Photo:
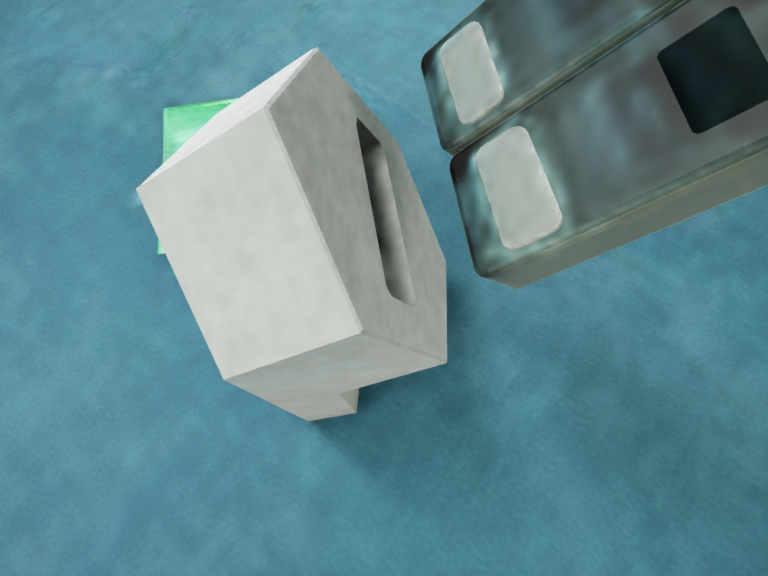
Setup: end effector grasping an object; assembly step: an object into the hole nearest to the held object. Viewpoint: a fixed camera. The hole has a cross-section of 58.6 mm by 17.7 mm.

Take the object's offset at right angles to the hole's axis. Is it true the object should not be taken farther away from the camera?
No
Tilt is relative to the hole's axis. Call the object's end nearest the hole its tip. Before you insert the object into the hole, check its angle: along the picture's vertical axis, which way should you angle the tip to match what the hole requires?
Up
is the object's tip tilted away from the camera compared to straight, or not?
yes
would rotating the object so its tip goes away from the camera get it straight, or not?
no
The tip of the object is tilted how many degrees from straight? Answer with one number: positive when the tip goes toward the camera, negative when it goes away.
-12°
